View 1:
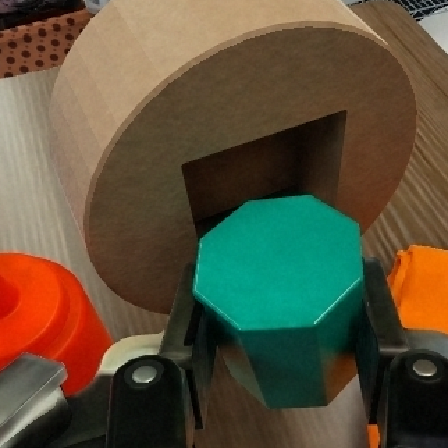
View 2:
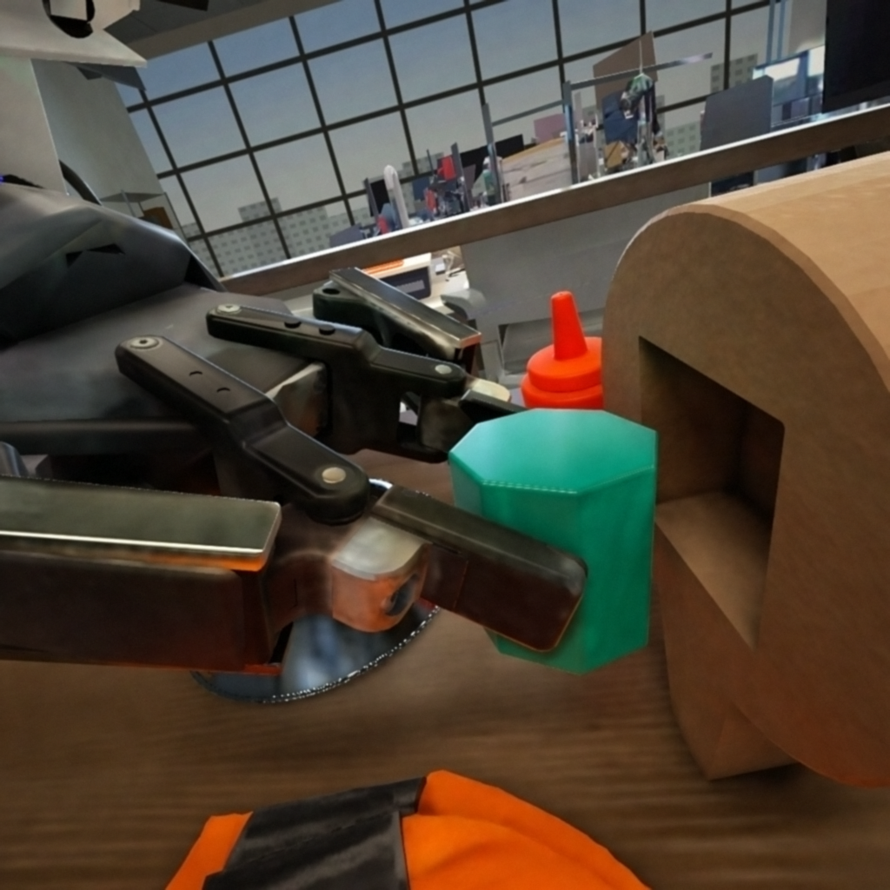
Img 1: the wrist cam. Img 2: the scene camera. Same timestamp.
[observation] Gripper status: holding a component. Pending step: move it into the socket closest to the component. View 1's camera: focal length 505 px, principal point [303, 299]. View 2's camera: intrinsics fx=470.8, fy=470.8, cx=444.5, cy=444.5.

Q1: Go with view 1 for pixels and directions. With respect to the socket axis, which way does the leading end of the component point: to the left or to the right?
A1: right
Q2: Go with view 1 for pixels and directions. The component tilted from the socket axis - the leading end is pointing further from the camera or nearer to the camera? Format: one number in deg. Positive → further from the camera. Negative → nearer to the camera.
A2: 13
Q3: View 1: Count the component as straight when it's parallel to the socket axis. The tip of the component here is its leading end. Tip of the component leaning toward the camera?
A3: No
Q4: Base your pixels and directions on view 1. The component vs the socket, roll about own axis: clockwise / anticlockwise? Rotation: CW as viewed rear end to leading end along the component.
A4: anticlockwise
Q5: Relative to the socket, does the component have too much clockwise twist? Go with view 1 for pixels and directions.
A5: No.
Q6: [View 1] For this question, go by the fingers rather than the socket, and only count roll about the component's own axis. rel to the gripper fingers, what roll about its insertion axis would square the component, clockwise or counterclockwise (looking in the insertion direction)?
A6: clockwise
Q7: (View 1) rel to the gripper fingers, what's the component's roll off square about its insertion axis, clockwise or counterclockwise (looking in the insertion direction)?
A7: counterclockwise
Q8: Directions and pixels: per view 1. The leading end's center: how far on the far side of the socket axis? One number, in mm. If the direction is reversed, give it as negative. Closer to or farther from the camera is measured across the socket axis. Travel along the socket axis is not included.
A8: 11
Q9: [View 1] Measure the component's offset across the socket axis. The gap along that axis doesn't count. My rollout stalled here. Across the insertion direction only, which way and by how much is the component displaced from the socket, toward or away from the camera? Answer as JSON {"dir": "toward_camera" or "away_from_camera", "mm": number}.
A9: {"dir": "away_from_camera", "mm": 11}
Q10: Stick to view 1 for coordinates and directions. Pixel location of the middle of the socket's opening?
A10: [270, 203]
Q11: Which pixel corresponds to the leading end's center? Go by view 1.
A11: [288, 250]
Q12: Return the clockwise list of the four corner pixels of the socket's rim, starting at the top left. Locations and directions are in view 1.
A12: [180, 164], [347, 108], [332, 230], [207, 282]
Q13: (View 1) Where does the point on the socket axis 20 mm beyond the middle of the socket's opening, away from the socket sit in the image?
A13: [307, 258]
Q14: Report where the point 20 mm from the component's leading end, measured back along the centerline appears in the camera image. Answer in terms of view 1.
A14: [290, 310]
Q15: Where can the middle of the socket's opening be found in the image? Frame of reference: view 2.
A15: [691, 480]
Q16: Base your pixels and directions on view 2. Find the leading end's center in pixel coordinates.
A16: [652, 540]
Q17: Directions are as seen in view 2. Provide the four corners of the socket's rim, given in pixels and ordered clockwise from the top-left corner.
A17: [638, 334], [785, 424], [756, 656], [645, 508]
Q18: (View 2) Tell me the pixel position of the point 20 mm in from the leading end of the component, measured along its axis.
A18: [549, 528]
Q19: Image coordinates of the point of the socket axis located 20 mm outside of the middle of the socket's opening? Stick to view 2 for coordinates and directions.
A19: [584, 505]
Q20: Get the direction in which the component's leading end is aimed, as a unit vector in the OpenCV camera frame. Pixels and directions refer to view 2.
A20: [0.91, 0.05, -0.41]
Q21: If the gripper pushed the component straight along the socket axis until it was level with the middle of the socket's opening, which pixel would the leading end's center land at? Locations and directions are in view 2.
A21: [693, 531]
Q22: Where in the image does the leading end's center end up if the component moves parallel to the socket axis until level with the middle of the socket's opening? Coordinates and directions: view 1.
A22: [275, 230]
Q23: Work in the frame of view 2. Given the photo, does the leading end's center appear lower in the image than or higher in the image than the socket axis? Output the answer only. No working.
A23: lower
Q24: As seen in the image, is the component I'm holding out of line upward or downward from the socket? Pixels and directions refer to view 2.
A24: downward
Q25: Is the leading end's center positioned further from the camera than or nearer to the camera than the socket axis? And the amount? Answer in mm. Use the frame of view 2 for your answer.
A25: further, 7 mm
